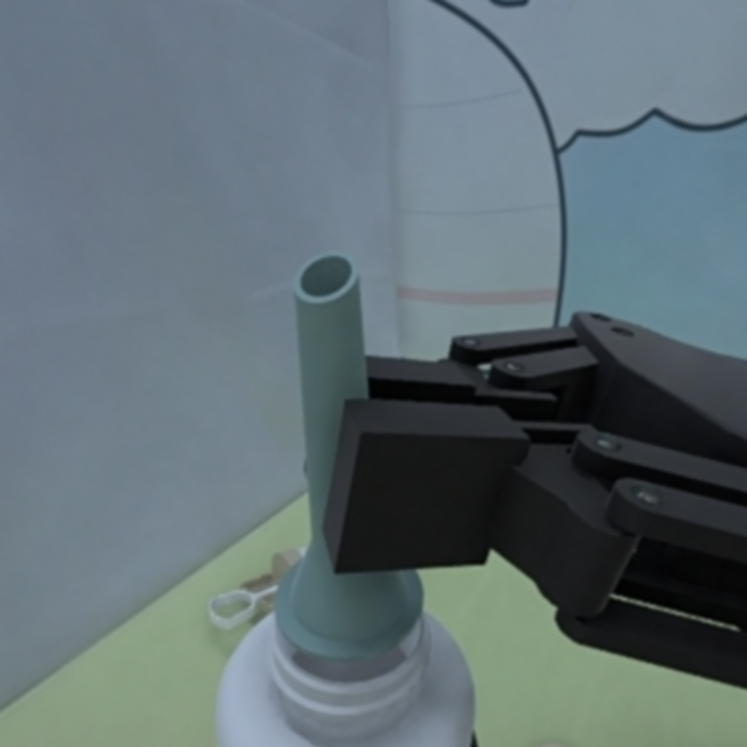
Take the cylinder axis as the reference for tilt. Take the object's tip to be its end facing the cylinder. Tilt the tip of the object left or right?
Left
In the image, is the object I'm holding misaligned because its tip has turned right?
Yes
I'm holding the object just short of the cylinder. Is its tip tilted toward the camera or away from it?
Away from the camera.
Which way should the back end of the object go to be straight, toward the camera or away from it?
Away from the camera, by 2°.
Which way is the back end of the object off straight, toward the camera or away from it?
Toward the camera, by 2°.
